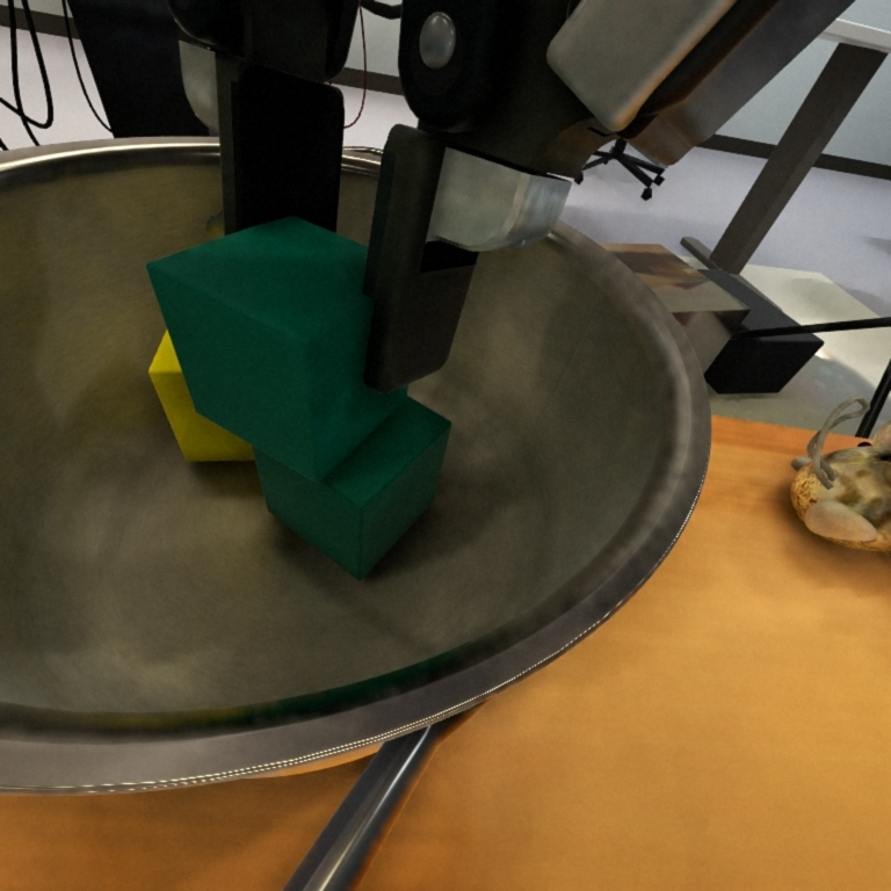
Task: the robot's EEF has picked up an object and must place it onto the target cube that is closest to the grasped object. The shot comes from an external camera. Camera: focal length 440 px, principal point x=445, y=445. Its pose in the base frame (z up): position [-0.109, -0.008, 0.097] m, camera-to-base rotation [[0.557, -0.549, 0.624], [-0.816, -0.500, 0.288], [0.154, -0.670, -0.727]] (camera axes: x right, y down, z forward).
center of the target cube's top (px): x=355, y=423
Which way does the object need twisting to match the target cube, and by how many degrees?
Clockwise, 5.3°
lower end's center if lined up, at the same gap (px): x=355, y=421
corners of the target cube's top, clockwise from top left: x=243, y=425, x=350, y=359, x=454, y=421, x=361, y=509
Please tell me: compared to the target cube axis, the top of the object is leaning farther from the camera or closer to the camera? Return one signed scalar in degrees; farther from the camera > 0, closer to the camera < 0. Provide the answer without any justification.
+0.5
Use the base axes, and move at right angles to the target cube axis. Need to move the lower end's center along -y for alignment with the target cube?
yes
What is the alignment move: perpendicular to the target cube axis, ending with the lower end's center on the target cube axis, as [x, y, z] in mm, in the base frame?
[3.0, -9.8, 0.0]
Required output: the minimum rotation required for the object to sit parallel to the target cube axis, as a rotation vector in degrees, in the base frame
[0, 0, 0]
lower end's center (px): x=308, y=405
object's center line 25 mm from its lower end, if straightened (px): x=297, y=291
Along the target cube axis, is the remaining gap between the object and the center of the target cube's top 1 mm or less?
yes
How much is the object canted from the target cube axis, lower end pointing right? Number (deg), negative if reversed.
-0.2
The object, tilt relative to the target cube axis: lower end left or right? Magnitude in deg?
left, 0.2°
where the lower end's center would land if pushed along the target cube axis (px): x=308, y=407
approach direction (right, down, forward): [-0.15, 0.67, 0.73]
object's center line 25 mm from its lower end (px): x=298, y=291
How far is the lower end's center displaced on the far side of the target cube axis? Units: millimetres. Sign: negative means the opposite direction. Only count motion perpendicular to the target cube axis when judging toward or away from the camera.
+4.9
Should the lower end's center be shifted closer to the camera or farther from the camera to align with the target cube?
closer
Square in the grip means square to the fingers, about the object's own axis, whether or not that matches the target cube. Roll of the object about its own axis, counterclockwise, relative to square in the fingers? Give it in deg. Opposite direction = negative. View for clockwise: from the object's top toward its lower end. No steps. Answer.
+7.2
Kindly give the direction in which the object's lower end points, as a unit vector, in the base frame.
[-0.01, 0.00, -1.00]
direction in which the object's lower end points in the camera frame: [-0.16, 0.68, 0.72]
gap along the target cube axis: 0.6 mm
